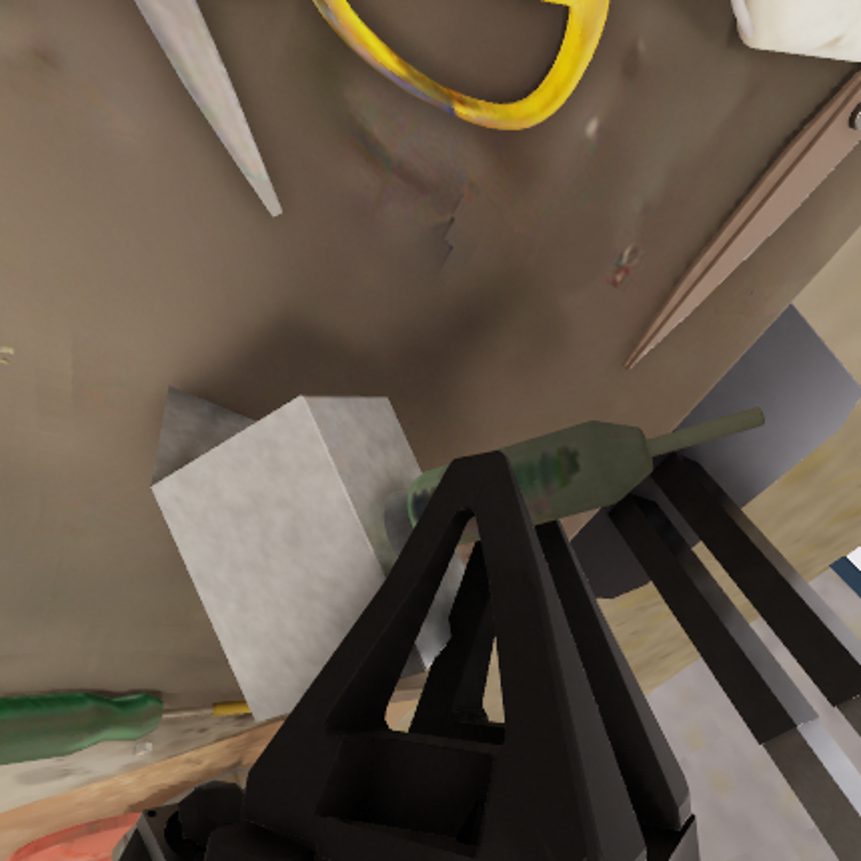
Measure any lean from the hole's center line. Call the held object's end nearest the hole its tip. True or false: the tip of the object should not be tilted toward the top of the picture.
True
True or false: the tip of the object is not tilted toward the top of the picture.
False
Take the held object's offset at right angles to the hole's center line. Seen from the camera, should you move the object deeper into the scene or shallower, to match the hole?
Shallower
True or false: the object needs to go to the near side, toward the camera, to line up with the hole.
True
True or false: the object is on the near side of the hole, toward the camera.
False
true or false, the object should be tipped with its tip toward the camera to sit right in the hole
true
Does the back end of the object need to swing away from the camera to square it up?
Yes
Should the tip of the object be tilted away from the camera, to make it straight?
No
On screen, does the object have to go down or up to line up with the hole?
Down
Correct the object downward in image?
Yes
